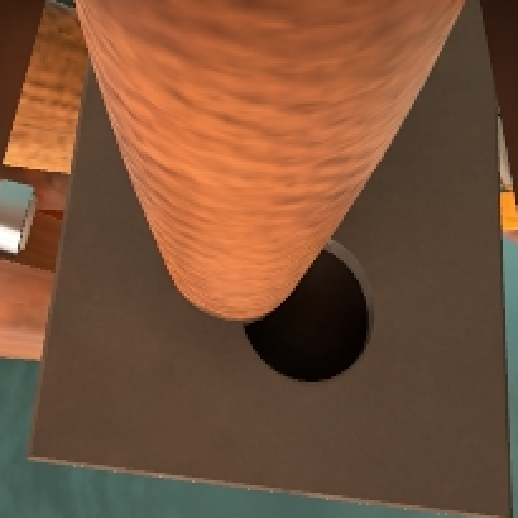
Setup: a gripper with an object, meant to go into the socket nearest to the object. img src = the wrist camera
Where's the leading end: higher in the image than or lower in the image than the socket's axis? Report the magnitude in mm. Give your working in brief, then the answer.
Leading end at [232, 261], socket at [307, 304]
Gap along the axis ≈ 3.5 mm
Pushed straight in, it lands at [233, 265]
Its miss has a component of 40.0 px toward the top of the picture
Scale that way ≈ 7.48 px/mm
Offset = 40.0 / 7.48 = 5.3 mm
So: higher, 5.3 mm
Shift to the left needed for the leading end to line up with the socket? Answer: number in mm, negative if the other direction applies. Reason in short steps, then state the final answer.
Leading end at [232, 261], socket at [307, 304]
Gap along the axis ≈ 3.5 mm
Pushed straight in, it lands at [233, 265]
Its miss has a component of 72.3 px to the left
Scale that way ≈ 6.81 px/mm
Offset = 72.3 / 6.81 = 10.6 mm
So: -10.6
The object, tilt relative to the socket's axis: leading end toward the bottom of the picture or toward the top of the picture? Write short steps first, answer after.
Leading end at [232, 261]
50 mm back along its center line: [243, 157]
If it were straight, that would be at [228, 187]
The difference has a component of 30.0 px toward the top of the picture
At about 9.43 px/mm, that's 30.0 / 9.43 = 3.2 mm
Its tail end leans asin(3.2 / 50) = 4° that way, so its leading end points toward the bottom of the picture
So: down
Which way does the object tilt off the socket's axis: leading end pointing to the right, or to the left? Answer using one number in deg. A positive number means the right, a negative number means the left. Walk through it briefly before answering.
Leading end at [232, 261]
50 mm back along its center line: [243, 157]
If it were straight, that would be at [228, 187]
The difference has a component of 15.5 px to the right
At about 9.01 px/mm, that's 15.5 / 9.01 = 1.7 mm
Its tail end leans asin(1.7 / 50) = 2° that way, so its leading end points to the left
So: -2
